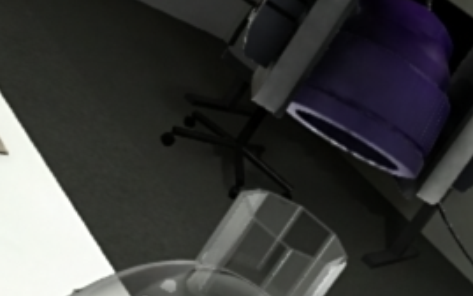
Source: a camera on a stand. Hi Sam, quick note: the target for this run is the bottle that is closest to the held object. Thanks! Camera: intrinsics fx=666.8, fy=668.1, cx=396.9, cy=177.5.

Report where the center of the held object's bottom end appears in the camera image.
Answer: (346, 141)

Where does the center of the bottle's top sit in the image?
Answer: (295, 225)

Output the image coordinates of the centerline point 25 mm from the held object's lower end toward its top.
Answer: (405, 37)

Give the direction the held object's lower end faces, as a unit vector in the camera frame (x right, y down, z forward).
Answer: [-0.48, 0.87, -0.11]

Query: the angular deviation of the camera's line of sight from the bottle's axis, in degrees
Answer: 70 deg

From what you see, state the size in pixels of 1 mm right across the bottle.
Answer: 4.7

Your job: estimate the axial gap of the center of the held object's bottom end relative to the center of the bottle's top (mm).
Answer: 21.5 mm

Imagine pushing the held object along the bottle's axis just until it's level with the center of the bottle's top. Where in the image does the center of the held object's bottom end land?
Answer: (288, 223)

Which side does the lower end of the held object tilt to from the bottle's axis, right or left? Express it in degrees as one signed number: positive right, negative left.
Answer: 6

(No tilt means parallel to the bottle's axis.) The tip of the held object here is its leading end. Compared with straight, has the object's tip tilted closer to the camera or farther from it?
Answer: Closer to the camera.

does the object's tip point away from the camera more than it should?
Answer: no
